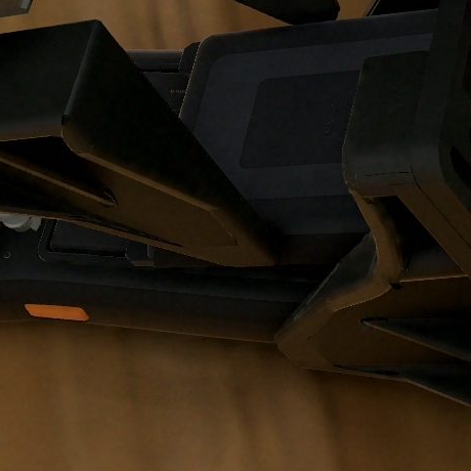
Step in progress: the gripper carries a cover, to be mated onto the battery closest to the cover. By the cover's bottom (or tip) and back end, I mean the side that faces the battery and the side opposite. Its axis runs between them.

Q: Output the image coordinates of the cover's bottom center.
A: (347, 141)

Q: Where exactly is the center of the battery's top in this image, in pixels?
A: (225, 160)

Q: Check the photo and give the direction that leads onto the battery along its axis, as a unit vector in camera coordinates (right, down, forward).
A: [0.30, 0.51, 0.81]

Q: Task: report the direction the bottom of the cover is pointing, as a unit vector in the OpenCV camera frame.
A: [0.44, 0.52, 0.73]

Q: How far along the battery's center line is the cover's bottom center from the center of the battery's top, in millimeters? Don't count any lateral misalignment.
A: 10.3 mm

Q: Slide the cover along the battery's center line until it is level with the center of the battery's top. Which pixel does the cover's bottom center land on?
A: (356, 168)

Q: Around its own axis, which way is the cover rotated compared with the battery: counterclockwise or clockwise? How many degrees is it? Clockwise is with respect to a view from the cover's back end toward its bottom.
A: Counterclockwise, 1°

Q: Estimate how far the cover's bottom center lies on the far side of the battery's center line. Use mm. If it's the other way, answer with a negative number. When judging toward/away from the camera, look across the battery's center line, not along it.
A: -15.2

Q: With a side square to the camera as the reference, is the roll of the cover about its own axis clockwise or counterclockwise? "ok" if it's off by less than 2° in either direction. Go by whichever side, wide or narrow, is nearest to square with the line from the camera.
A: Clockwise

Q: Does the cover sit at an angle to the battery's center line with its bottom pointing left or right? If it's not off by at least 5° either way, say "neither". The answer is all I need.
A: Right

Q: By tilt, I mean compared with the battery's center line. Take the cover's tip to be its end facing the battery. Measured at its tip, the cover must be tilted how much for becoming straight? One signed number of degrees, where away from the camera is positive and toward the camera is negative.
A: +5°

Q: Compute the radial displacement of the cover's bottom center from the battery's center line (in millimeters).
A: 30.1 mm
